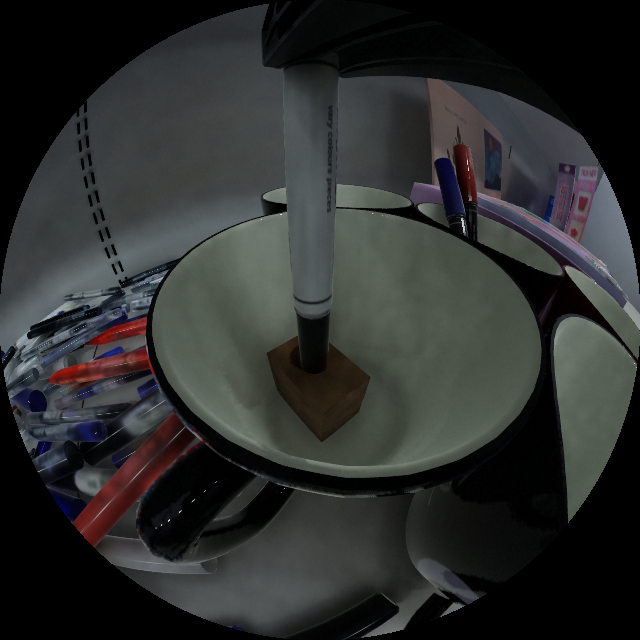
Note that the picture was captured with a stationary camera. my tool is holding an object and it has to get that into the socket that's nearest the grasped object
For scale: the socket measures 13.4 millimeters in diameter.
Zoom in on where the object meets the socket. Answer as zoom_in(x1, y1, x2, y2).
zoom_in(230, 270, 380, 420)
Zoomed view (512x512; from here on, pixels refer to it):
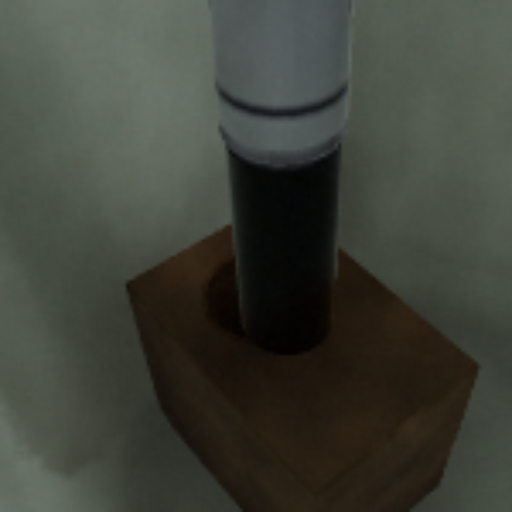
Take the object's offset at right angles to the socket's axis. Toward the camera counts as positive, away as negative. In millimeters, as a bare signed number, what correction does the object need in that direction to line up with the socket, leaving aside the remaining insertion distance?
-6
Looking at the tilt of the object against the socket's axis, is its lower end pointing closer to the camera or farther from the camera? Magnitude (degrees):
0.0°
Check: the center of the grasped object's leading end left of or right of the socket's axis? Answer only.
Right
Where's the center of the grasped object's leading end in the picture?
[287, 320]
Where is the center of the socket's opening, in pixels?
[262, 293]
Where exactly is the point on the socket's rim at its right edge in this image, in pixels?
[319, 291]
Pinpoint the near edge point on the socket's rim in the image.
[263, 339]
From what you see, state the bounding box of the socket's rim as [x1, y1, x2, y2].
[206, 251, 318, 339]
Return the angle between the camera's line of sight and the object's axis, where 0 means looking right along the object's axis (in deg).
36.9°
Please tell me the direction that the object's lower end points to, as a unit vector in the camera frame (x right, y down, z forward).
[0.00, 0.75, 0.67]
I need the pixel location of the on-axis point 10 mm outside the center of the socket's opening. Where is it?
[258, 235]
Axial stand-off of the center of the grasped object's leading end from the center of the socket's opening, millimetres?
3 mm
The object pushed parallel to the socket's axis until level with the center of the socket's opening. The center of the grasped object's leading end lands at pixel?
[288, 334]
